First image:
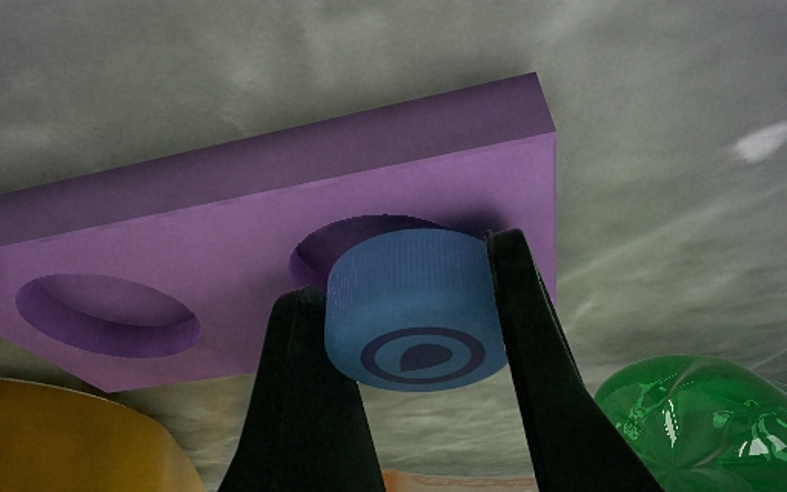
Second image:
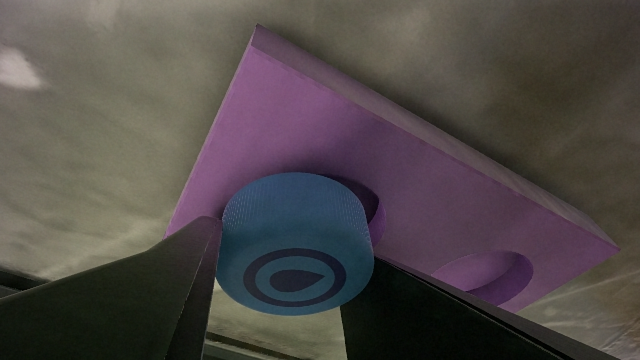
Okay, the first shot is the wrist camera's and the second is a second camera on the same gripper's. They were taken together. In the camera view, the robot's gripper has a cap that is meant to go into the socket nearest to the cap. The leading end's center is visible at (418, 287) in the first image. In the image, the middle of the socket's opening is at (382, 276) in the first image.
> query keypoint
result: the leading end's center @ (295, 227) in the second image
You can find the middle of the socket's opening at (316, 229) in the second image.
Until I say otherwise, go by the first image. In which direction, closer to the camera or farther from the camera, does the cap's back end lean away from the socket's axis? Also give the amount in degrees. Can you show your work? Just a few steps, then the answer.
If it were straight, the cap would be seen about 57° from end-on
It's seen about 56° from end-on
Its back end leans 57 - 56 = 1° closer to the camera, so its leading end points farther from the camera
Answer: closer, 1°
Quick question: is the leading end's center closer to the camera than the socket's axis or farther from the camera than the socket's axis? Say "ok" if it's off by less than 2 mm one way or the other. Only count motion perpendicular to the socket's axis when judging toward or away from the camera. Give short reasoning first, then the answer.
The first image: leading end at (418, 287), socket at (382, 276)
The second image: leading end at (295, 227), socket at (316, 229)
Let g be the gap along the axis, d the offset away from the first image's camera, and s the offset to the right in the first image
s ≈ 6.6 mm
In the first image it looks 2.1 mm out along the axis: 0.82 g + 0.57 d - 0.02 s = 2.1
In the second image it looks -0.8 mm out along the axis: 0.74 g - 0.47 d - 0.49 s = -0.8
Solving: g = 3.0 mm, d = -0.4 mm
Answer: ok
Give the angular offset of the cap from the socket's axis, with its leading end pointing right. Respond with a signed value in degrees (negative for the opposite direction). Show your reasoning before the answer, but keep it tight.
Leading end at (418, 287)
10 mm back along its center line: (421, 336)
If it were straight, that would be at (422, 336)
The difference has a component of 0.6 px left
At about 5.87 px/mm, that's 0.6 / 5.87 = 0.1 mm
Its back end leans asin(0.1 / 10) = 1° that way, so its leading end points right
Answer: 1
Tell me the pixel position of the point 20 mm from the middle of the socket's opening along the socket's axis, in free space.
(383, 377)
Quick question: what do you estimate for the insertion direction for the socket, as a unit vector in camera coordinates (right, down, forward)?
[-0.02, -0.79, 0.61]
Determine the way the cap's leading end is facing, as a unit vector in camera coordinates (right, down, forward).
[-0.01, -0.78, 0.63]
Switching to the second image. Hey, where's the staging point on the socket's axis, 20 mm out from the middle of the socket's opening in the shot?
(322, 302)
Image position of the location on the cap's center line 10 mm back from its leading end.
(295, 263)
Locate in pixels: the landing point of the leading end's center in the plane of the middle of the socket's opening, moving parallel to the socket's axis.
(295, 218)
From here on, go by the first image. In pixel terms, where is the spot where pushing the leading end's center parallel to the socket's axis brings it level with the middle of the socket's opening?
(417, 273)
